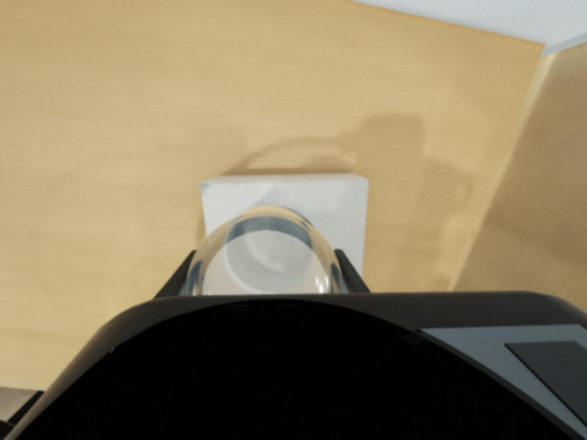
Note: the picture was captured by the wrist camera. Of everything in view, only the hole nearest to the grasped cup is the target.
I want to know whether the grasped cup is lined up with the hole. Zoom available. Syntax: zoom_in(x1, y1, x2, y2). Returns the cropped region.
zoom_in(130, 130, 390, 390)
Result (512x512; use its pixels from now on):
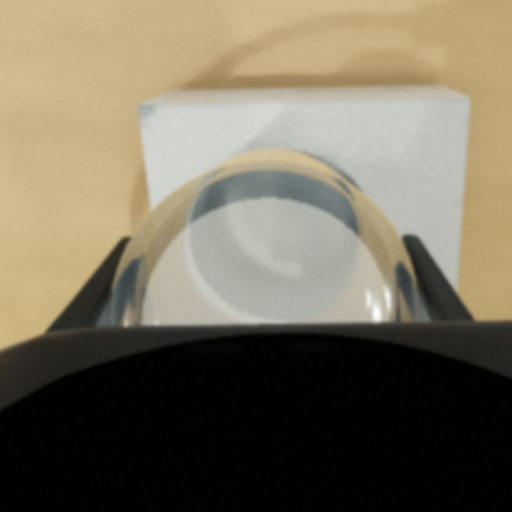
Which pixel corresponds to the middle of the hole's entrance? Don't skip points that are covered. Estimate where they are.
[282, 239]
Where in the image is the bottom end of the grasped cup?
[272, 241]
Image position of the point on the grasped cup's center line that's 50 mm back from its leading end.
[270, 275]
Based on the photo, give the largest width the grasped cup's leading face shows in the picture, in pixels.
187 px
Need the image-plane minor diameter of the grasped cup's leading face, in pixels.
182 px
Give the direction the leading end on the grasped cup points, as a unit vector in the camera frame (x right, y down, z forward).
[-0.09, -0.06, 0.99]
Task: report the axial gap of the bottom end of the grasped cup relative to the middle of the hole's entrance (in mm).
9.4 mm
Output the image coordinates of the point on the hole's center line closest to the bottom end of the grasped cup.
[281, 249]
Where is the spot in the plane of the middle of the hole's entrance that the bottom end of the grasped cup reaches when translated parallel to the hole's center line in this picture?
[274, 231]
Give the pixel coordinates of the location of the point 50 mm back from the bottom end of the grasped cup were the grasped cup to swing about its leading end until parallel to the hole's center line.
[259, 313]
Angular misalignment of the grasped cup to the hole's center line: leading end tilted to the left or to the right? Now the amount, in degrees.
Left, 2°
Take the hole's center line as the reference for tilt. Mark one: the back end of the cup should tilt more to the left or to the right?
left
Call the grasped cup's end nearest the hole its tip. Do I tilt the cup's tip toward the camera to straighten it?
Yes.
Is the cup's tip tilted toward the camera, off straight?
No.
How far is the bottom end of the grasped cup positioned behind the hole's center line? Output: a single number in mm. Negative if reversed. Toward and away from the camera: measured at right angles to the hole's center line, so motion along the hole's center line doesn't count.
-2.9
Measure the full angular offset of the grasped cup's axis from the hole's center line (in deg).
14°
